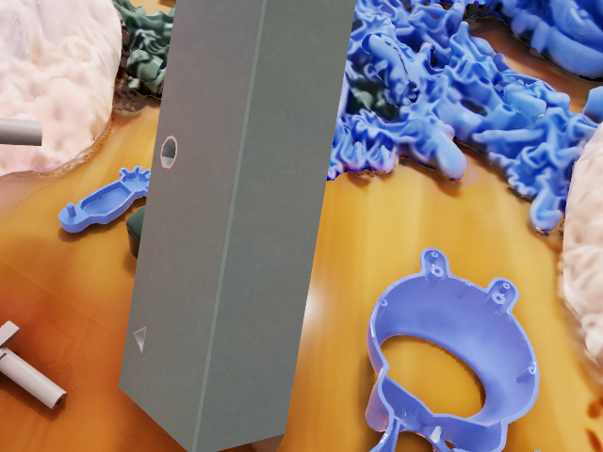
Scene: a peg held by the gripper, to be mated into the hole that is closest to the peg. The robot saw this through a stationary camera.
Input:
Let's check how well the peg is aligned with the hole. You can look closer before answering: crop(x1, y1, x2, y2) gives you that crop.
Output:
crop(0, 10, 270, 280)
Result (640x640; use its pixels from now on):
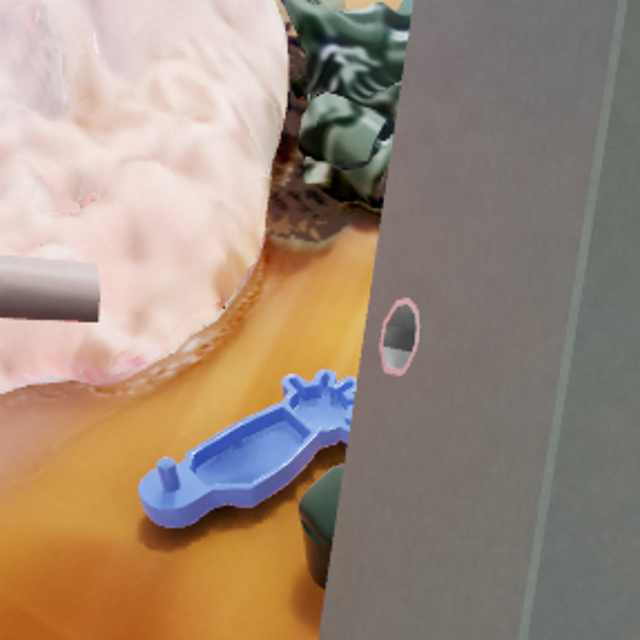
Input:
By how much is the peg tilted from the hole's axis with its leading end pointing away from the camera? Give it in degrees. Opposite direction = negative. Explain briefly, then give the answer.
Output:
If it were straight, the peg would be seen about 75° from end-on
It's seen about 85° from end-on
Its rear end leans 85 - 75 = 10° farther from the camera, so its leading end points closer to the camera
Answer: -10
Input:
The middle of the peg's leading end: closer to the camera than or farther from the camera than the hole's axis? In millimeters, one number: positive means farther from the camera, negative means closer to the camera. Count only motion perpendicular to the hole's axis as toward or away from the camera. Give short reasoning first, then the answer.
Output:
Leading end at (97, 295), hole at (399, 337)
Gap along the axis ≈ 32.5 mm
Pushed straight in, it lands at (389, 353)
Its miss has a component of 6.6 px farther from the camera
Scale that way ≈ 3.95 px/mm
Offset = 6.6 / 3.95 = 1.7 mm
Answer: 1.7
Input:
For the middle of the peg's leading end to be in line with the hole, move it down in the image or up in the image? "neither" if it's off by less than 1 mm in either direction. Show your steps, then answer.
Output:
Leading end at (97, 295), hole at (399, 337)
Gap along the axis ≈ 32.5 mm
Pushed straight in, it lands at (389, 353)
Its miss has a component of 17.7 px down in the image
Scale that way ≈ 8.43 px/mm
Offset = 17.7 / 8.43 = 2.1 mm
Answer: Up
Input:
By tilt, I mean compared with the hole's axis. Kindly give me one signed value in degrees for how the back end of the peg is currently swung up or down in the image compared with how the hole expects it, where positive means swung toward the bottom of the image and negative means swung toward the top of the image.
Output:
+8°
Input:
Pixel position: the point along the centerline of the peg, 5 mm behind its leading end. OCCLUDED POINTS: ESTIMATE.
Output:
(40, 291)
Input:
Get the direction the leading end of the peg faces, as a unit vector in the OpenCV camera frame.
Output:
[0.84, -0.02, 0.54]
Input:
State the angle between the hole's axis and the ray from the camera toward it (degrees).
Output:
63°
